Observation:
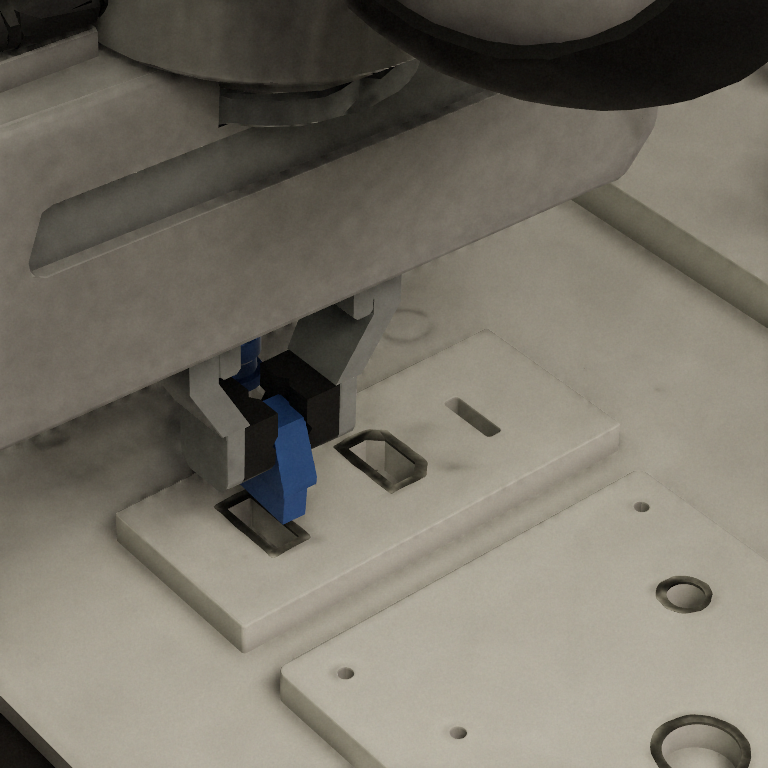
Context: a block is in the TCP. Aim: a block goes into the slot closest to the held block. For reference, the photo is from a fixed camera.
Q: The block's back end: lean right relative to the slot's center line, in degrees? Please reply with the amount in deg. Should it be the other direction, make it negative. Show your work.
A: Lower end at (270, 497)
10 mm back along its center line: (272, 465)
If it were straight, that would be at (270, 464)
The difference has a component of 2.5 px right
At about 4.34 px/mm, that's 2.5 / 4.34 = 0.6 mm
Its back end leans asin(0.6 / 10) = 3° that way, so its lower end points left
Final answer: +3
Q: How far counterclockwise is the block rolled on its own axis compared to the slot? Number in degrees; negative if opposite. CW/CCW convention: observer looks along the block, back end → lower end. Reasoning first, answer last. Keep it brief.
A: Across its lower end, its midline runs from (259, 502) to (282, 492)
Matched to the slot, that would run from (259, 502) to (281, 491)
So it's rolled about 1° clockwise
Final answer: -1
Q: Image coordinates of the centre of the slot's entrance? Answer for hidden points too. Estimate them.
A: (262, 522)
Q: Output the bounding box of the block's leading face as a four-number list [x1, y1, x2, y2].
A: [236, 470, 305, 524]
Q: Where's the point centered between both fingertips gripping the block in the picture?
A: (268, 453)
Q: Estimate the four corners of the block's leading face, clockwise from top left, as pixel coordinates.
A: (236, 480), (258, 470), (305, 514), (282, 524)
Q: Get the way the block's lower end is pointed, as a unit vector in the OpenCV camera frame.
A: [-0.07, 0.77, 0.64]
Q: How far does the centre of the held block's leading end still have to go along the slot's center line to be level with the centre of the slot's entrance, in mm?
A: 8.2 mm
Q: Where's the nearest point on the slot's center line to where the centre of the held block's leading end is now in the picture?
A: (262, 495)
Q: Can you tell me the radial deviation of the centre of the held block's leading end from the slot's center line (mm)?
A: 2.1
